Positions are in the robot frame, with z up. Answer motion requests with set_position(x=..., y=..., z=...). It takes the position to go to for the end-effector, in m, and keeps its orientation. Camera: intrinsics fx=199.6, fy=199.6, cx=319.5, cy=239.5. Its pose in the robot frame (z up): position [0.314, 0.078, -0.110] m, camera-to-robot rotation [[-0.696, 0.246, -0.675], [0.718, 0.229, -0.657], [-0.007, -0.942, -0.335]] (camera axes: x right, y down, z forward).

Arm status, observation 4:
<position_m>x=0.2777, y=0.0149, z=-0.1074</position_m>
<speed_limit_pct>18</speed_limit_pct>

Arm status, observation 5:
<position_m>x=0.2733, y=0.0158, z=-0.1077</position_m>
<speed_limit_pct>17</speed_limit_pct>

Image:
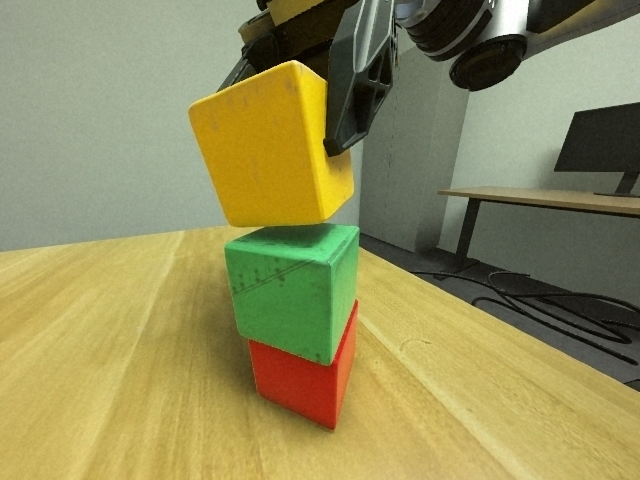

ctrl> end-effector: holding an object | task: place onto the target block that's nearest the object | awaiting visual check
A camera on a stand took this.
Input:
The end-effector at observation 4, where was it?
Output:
x=0.2777, y=0.0149, z=-0.1074
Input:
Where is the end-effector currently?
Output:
x=0.2733, y=0.0158, z=-0.1077
